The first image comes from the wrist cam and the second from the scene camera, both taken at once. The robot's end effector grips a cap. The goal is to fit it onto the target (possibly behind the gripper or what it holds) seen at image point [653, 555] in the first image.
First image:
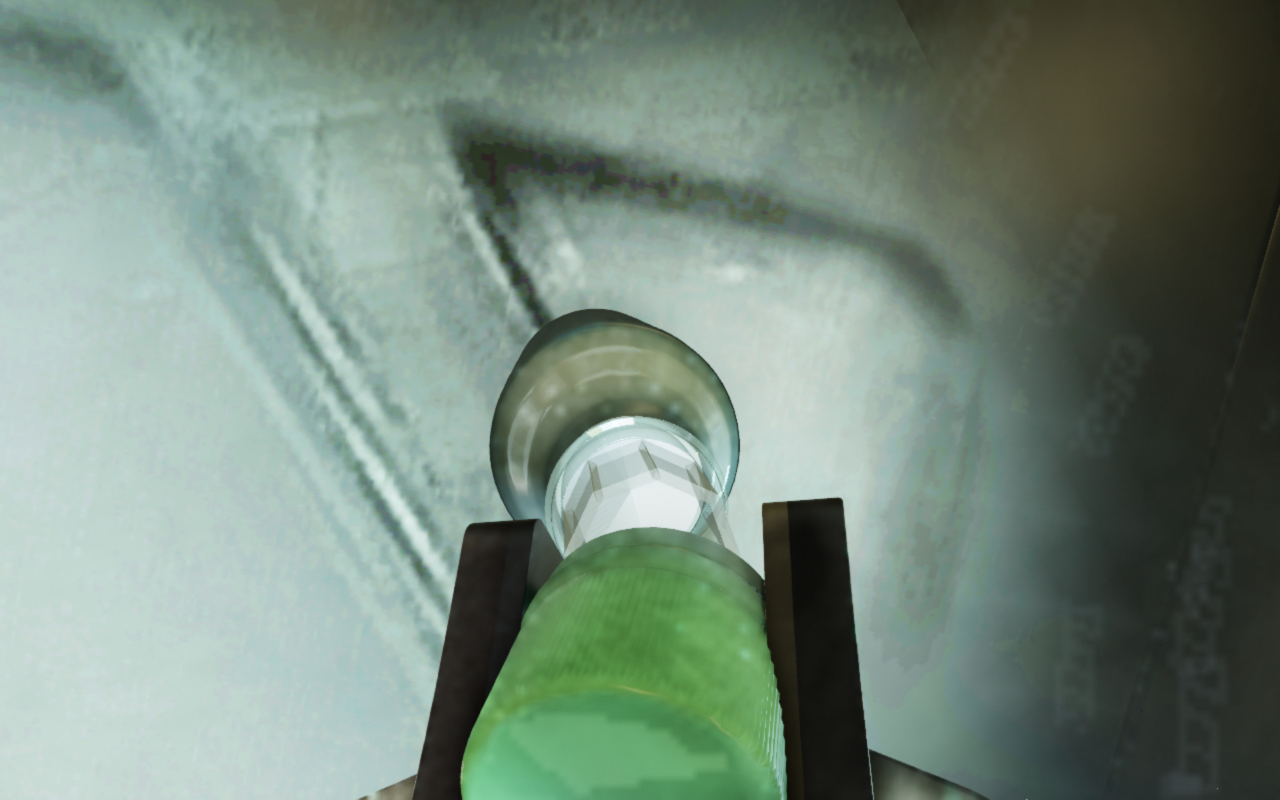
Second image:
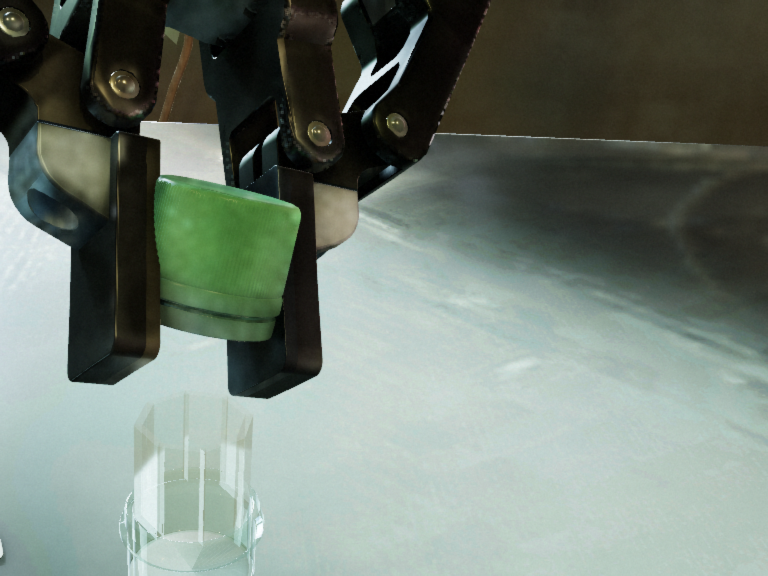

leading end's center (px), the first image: (660, 638)
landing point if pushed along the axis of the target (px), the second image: (198, 410)
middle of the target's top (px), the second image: (194, 419)
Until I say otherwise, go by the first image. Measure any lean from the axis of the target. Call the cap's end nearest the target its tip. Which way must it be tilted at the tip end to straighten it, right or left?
left
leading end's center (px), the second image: (199, 321)
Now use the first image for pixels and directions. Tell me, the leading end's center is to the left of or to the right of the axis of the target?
left
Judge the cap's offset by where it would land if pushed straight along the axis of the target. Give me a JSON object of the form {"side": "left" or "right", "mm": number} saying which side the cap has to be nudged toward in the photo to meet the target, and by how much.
{"side": "right", "mm": 2.0}
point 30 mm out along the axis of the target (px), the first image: (692, 662)
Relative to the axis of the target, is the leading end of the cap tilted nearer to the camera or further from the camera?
nearer
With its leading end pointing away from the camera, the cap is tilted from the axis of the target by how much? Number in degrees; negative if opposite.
-8
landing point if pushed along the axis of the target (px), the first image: (642, 579)
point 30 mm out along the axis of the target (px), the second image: (197, 261)
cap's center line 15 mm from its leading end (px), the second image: (219, 235)
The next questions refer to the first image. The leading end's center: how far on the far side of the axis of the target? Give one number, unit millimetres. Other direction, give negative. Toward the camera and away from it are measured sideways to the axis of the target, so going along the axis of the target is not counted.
2.4
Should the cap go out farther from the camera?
No
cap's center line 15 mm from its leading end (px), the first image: (634, 746)
